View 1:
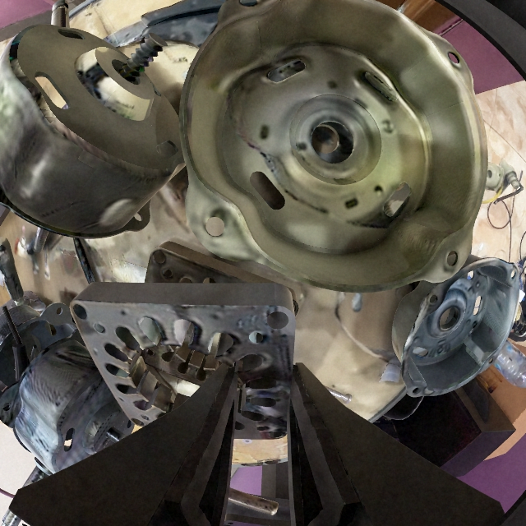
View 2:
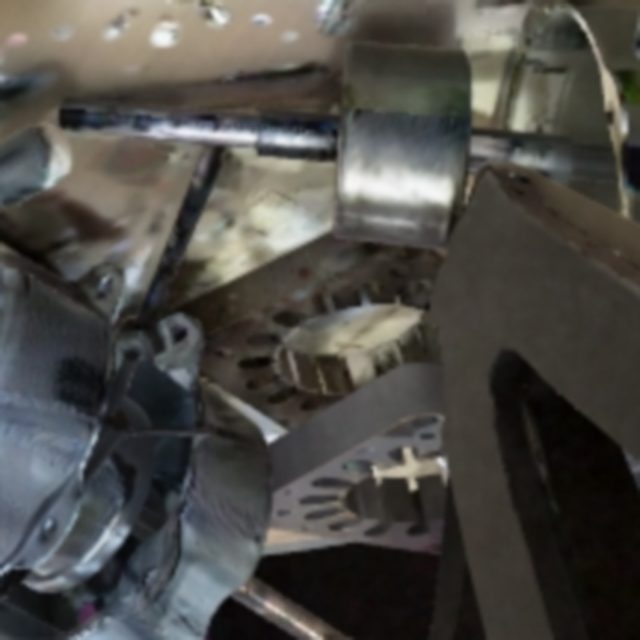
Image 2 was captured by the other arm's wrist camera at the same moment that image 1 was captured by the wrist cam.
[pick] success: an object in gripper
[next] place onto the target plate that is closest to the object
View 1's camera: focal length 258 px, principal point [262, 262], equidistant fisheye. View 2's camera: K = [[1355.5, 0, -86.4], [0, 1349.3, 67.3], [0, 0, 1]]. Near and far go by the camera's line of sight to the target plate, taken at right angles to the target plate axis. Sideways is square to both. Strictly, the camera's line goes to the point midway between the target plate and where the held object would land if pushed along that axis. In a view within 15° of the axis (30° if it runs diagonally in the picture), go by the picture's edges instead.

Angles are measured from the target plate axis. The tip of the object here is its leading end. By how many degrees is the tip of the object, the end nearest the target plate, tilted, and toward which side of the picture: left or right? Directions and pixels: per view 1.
4° to the left

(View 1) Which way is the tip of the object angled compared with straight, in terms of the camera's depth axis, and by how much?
Toward the camera, 5°

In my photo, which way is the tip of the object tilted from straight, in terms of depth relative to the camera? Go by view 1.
Toward the camera

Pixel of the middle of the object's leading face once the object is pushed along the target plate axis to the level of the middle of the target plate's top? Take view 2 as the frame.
[387, 339]

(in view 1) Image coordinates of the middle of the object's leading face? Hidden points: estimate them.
[193, 366]

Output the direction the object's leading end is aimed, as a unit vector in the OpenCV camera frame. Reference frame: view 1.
[0.01, -0.41, 0.91]

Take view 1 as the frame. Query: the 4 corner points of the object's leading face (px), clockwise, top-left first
[84, 281], [293, 282], [285, 418], [140, 407]

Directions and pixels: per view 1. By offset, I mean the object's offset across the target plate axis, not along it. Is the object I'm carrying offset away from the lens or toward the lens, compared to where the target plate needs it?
It's offset toward the lens.

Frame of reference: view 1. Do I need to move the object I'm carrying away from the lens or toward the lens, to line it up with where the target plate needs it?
I need to move it away from the lens.

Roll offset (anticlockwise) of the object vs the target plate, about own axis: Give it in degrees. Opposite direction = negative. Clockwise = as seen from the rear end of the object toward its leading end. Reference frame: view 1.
23

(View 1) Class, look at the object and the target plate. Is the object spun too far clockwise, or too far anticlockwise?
anticlockwise

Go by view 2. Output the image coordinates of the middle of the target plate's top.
[359, 350]

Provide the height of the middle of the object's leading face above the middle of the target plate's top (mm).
31.2 mm

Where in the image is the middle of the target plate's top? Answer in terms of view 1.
[204, 336]

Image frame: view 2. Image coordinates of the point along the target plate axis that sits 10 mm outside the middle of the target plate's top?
[369, 382]

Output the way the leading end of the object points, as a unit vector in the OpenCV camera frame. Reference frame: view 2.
[-0.02, -0.79, 0.62]

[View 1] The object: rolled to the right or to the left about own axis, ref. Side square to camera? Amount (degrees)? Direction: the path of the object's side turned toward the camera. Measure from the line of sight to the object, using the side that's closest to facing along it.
left, 22 degrees

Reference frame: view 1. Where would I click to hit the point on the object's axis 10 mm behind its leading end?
[187, 385]

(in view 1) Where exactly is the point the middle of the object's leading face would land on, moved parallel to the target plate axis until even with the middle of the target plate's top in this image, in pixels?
[209, 325]

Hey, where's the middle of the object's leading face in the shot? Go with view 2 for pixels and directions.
[422, 444]

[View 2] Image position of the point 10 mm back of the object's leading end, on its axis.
[432, 483]

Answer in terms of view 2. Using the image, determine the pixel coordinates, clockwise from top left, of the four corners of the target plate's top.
[165, 353], [420, 232], [548, 347], [309, 446]
